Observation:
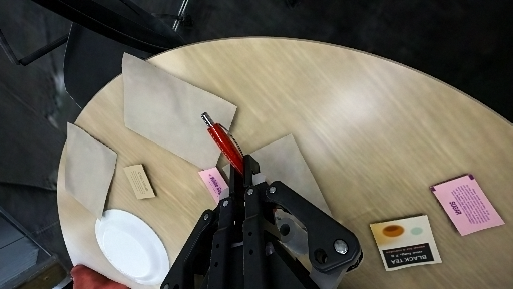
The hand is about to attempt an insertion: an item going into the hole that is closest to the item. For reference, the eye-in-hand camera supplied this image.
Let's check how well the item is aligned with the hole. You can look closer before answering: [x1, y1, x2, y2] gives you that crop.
[230, 170, 330, 270]
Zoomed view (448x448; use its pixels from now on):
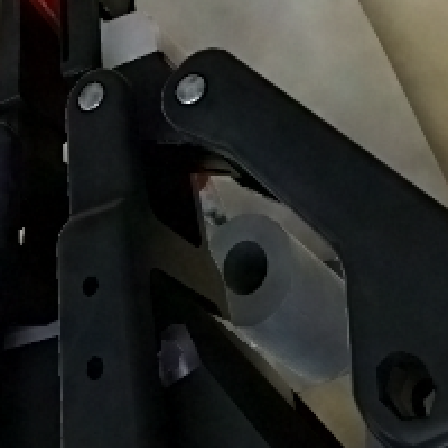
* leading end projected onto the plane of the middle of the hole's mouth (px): (253,246)
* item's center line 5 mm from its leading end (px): (210,206)
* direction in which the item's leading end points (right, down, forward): [0.51, 0.80, 0.31]
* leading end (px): (220,219)
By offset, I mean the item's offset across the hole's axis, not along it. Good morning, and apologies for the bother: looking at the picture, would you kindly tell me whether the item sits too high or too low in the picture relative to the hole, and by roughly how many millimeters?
Too high, by 5.4 mm
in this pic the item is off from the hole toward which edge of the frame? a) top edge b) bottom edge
a
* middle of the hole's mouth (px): (244,267)
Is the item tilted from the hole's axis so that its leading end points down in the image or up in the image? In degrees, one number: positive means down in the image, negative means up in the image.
+12
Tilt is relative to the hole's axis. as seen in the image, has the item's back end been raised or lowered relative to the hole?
it's been raised.
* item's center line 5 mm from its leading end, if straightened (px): (209,211)
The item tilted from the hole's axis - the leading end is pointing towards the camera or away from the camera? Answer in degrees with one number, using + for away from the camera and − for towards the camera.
-6
